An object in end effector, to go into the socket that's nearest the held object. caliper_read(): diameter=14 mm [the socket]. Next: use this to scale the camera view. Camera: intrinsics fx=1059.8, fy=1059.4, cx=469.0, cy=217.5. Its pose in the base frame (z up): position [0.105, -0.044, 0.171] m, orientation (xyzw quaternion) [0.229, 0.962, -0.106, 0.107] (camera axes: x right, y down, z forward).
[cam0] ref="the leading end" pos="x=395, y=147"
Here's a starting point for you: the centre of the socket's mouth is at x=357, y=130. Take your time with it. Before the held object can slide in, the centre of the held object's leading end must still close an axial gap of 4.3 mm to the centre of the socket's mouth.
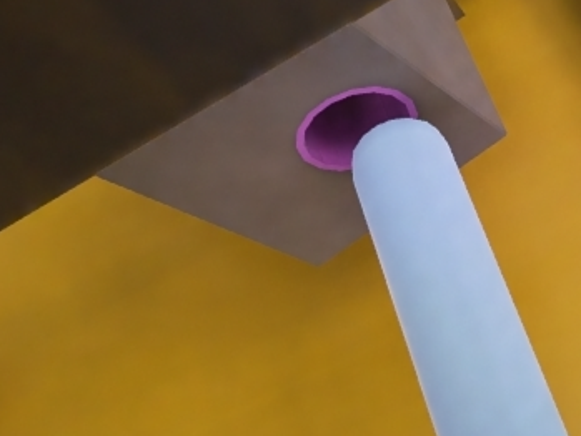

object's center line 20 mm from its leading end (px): x=441, y=272
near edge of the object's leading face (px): x=384, y=117
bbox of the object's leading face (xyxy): [349, 113, 439, 178]
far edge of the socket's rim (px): x=369, y=160
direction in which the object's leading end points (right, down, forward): [-0.31, -0.76, 0.57]
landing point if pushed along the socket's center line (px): x=385, y=121
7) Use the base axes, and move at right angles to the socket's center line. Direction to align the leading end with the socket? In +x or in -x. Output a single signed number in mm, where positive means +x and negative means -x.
+3.6
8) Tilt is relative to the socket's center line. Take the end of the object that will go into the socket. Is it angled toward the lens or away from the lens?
Away from the lens
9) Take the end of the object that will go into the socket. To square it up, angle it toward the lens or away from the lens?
Toward the lens
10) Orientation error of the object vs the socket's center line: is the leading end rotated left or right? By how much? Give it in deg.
1° right
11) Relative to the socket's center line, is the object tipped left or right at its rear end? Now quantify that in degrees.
1° left
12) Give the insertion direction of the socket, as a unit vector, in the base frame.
[0.00, -0.96, -0.28]
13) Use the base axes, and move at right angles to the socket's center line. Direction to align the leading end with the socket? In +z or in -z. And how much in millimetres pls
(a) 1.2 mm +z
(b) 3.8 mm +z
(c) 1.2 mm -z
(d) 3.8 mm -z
a
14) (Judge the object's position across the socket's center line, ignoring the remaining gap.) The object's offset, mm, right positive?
3.8 mm
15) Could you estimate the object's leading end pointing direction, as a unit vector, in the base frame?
[0.00, -0.94, -0.35]
